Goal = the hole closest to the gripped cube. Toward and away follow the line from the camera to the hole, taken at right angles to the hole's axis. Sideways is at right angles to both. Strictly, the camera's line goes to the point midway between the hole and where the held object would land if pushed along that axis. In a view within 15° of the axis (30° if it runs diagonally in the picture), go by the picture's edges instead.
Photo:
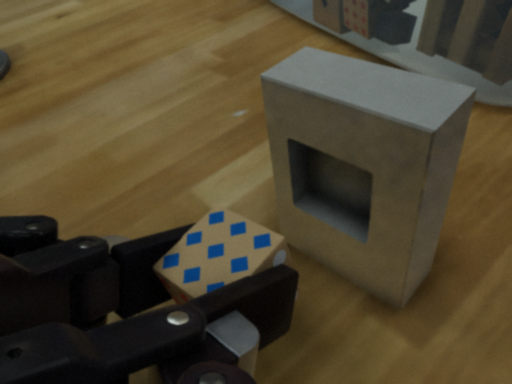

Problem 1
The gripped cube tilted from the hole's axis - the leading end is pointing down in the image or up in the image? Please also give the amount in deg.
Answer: up, 3 degrees
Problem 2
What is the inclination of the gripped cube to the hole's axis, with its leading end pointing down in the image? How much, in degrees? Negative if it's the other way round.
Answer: -3
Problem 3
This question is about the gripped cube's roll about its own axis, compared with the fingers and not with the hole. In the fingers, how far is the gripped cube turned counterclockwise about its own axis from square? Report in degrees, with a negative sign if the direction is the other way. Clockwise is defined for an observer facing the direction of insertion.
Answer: -1
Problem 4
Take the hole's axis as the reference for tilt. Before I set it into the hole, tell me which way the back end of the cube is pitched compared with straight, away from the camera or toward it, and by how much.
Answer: Away from the camera by 4°
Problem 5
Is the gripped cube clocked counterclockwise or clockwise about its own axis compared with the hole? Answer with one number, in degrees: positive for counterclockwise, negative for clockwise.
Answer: 5
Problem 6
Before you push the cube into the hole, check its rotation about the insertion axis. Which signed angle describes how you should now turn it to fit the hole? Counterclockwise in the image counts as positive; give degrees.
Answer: -5°
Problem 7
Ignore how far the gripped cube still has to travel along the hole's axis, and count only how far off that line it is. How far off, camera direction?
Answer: 9 mm too far from the camera.
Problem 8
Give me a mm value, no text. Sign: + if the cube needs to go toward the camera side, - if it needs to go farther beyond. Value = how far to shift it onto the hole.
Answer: 9
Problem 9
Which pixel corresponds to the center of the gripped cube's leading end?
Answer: [261, 247]
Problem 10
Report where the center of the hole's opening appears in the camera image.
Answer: [327, 191]
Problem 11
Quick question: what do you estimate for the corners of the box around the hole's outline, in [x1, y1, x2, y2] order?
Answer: [286, 136, 373, 245]
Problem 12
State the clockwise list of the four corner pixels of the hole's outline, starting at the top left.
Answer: [286, 136], [373, 172], [367, 245], [293, 205]
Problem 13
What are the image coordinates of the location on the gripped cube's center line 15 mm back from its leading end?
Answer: [231, 279]
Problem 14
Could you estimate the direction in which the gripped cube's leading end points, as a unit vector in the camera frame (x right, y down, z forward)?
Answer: [0.66, -0.62, 0.43]
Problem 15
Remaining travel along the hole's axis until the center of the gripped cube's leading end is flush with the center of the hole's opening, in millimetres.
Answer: 29 mm
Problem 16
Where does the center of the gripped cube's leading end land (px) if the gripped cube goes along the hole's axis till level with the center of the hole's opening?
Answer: [314, 199]
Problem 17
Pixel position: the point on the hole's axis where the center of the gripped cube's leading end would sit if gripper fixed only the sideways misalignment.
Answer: [272, 242]
